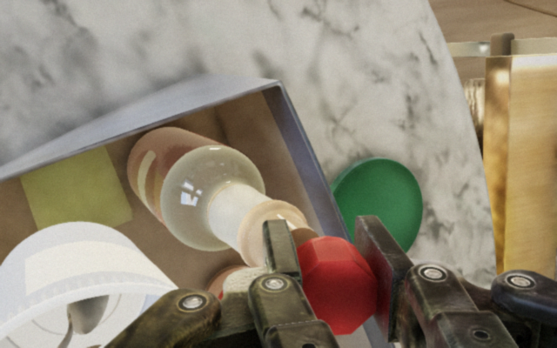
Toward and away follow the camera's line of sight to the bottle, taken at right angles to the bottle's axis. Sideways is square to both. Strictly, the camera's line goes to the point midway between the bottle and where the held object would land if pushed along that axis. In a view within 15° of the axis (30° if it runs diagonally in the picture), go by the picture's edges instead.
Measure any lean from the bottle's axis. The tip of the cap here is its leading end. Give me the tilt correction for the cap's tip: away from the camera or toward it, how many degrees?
Toward the camera, 10.3°
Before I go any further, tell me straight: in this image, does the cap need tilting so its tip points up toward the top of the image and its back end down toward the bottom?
No
